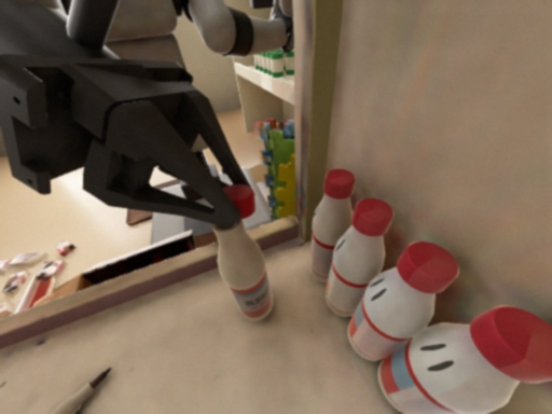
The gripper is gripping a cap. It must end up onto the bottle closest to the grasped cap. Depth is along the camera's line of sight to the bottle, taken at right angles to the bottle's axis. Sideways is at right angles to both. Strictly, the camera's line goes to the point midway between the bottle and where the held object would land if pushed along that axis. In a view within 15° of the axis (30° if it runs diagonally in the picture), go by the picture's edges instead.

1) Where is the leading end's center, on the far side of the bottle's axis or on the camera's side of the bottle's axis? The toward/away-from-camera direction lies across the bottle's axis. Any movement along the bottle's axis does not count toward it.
far side
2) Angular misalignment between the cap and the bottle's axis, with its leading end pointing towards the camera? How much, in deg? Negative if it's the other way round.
6.3
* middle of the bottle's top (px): [226, 220]
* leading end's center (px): [238, 209]
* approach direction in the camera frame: [0.08, 0.73, 0.68]
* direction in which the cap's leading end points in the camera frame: [-0.01, 0.82, 0.57]
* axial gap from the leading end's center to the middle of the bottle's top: 3.2 mm
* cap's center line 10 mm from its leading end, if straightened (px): [235, 198]
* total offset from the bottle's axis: 10.7 mm
